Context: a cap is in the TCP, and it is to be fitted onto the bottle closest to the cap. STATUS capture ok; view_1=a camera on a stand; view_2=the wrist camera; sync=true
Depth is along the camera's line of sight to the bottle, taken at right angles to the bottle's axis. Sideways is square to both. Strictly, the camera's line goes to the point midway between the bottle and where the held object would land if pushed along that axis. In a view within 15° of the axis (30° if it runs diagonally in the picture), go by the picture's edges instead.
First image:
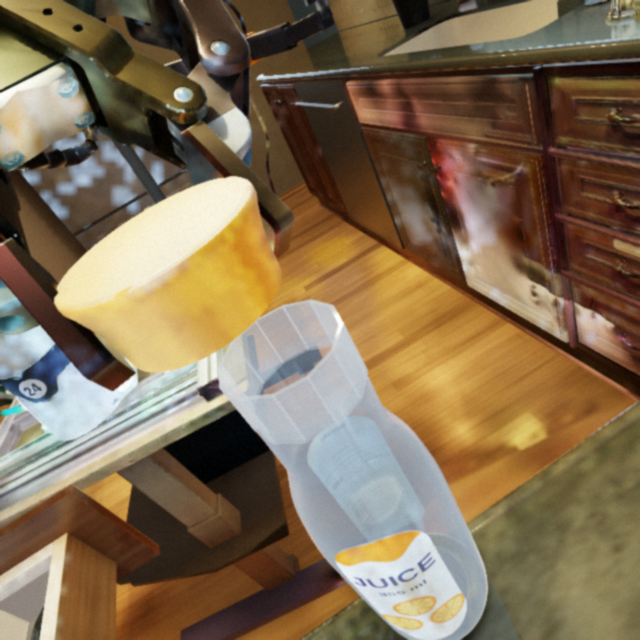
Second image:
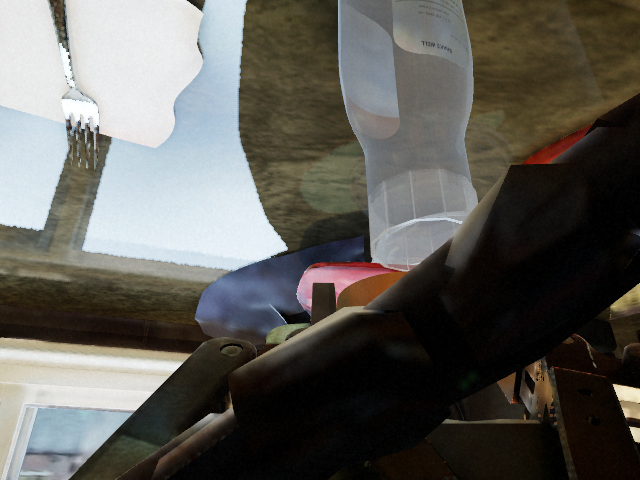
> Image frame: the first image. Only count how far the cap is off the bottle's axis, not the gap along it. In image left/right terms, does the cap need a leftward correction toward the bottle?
No
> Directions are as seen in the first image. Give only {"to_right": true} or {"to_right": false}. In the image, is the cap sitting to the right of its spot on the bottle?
{"to_right": false}
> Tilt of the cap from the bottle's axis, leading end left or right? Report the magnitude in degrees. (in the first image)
0°
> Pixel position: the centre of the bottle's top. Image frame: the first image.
x=277, y=345
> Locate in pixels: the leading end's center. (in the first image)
x=205, y=308
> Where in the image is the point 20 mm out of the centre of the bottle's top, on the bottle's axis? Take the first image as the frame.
x=243, y=293
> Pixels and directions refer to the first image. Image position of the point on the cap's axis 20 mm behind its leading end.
x=159, y=246
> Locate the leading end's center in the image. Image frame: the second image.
x=404, y=300
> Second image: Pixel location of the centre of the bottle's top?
x=426, y=247
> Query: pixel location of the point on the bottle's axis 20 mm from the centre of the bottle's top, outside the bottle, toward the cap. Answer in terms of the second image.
x=432, y=298
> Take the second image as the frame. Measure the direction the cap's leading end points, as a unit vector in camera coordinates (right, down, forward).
[0.01, -0.87, 0.50]
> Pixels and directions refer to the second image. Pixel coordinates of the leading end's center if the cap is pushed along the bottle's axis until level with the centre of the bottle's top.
x=399, y=243
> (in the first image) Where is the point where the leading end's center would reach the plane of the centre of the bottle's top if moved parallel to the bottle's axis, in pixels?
x=247, y=364
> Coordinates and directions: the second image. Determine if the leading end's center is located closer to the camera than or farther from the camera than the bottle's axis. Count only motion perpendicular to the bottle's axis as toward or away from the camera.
Closer
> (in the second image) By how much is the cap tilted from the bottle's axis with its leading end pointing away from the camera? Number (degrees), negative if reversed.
0
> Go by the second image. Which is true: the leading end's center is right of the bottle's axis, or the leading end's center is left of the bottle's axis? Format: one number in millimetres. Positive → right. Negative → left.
-9.5
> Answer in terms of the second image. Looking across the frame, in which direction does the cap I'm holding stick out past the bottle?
To the left.
